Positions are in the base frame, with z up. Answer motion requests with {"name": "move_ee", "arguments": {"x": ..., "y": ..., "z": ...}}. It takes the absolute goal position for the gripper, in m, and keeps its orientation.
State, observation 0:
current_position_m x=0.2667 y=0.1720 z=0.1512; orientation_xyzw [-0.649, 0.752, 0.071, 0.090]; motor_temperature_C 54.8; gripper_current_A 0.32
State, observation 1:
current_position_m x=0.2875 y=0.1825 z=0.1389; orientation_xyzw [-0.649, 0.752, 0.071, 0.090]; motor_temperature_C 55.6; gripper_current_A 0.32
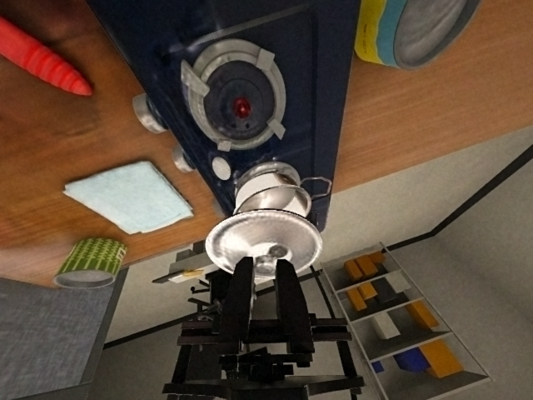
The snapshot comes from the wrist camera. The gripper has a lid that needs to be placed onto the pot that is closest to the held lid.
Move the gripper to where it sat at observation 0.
{"name": "move_ee", "arguments": {"x": 0.2667, "y": 0.1720, "z": 0.1512}}
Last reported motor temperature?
55.6 C
